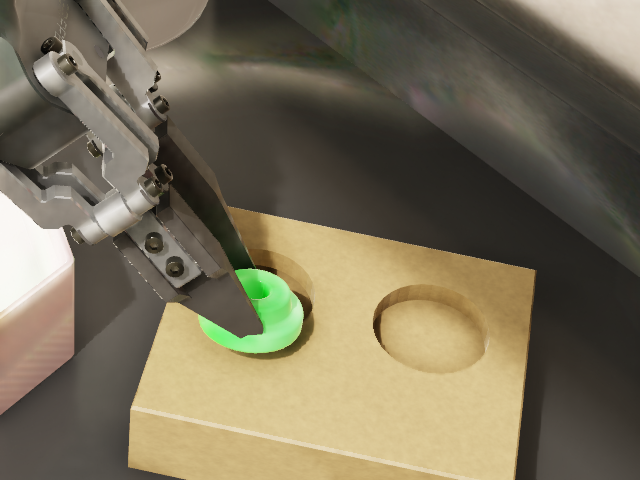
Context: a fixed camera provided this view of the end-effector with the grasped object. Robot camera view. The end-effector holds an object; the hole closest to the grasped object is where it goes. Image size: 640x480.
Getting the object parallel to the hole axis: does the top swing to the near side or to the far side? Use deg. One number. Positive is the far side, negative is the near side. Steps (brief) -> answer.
Bottom at (249, 322)
10 mm back along its center line: (253, 296)
If it were straight, that would be at (252, 301)
The difference has a component of 5.1 px to the far side
At about 2.37 px/mm, that's 5.1 / 2.37 = 2.2 mm
Its top leans asin(2.2 / 10) = 13° that way, so its bottom points to the near side
Final answer: -13

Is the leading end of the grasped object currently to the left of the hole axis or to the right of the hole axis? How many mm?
Left, 1.0 mm

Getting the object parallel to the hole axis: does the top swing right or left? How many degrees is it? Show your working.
Bottom at (249, 322)
10 mm back along its center line: (253, 296)
If it were straight, that would be at (252, 301)
The difference has a component of 0.3 px right
At about 3.21 px/mm, that's 0.3 / 3.21 = 0.1 mm
Its top leans asin(0.1 / 10) = 1° that way, so its bottom points left
Final answer: Left, 1°

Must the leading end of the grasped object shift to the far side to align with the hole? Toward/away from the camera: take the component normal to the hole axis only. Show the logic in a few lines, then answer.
Bottom at (249, 322), hole at (256, 291)
Gap along the axis ≈ 5.4 mm
Pushed straight in, it lands at (248, 333)
Its miss has a component of 43.0 px to the near side
Scale that way ≈ 2.31 px/mm
Offset = 43.0 / 2.31 = 18.6 mm
Final answer: Yes
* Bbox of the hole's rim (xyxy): [198, 249, 315, 335]
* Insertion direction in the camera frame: [-0.11, 0.70, 0.71]
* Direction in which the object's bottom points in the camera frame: [-0.14, 0.83, 0.54]
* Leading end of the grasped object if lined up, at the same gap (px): (258, 279)
